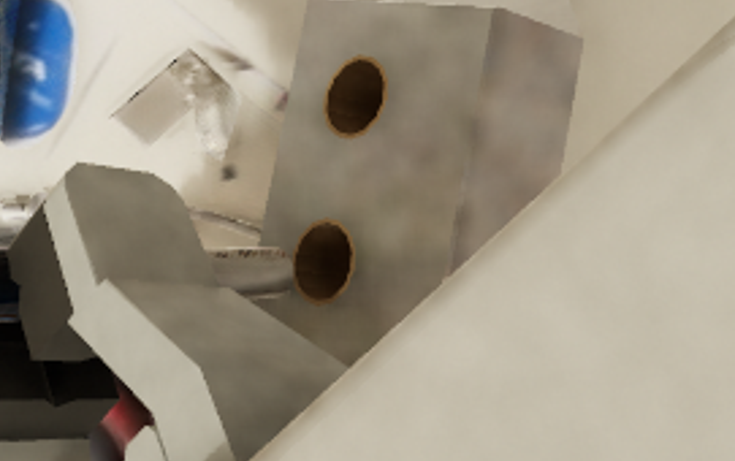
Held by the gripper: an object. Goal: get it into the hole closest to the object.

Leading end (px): (279, 271)
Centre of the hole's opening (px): (322, 261)
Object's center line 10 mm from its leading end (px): (235, 274)
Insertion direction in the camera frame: [0.75, 0.22, 0.62]
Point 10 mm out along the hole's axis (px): (277, 256)
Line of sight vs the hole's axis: 44 deg
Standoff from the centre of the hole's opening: 9 mm
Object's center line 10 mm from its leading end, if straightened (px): (231, 266)
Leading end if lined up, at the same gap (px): (281, 256)
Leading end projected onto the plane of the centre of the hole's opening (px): (321, 276)
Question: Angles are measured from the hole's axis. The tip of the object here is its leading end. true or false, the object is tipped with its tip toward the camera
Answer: false
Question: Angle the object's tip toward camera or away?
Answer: toward
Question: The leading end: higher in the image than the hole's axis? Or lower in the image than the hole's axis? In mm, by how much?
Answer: Lower, 2 mm
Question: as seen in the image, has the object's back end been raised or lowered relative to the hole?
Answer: it's been lowered.
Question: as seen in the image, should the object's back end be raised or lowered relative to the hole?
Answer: it should be raised.
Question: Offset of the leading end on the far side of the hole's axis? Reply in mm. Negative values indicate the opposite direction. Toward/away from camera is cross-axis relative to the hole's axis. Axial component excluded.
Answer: 0
